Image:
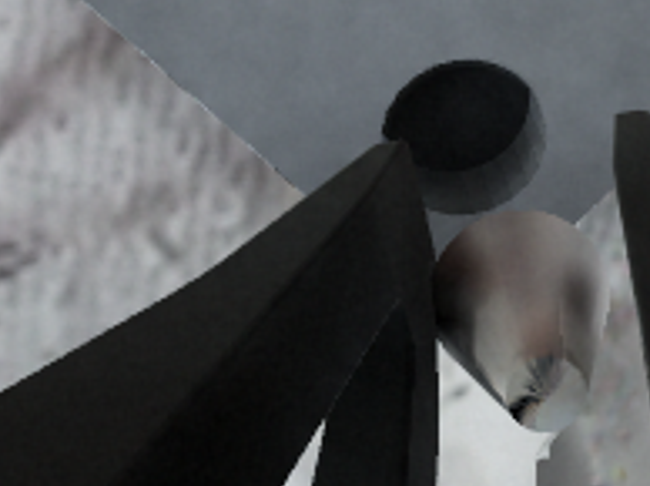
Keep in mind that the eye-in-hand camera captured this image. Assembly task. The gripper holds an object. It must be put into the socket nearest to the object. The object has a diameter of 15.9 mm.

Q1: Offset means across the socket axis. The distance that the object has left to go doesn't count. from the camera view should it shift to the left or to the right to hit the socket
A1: to the left
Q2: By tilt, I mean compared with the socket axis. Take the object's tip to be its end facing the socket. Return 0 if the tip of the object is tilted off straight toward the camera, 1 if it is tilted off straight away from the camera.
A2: 1
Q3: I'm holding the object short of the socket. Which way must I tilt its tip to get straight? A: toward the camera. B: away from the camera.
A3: A
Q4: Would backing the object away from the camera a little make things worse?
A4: Yes
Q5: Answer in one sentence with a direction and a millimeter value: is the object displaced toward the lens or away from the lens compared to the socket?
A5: It is displaced 3.5 mm away from the lens.
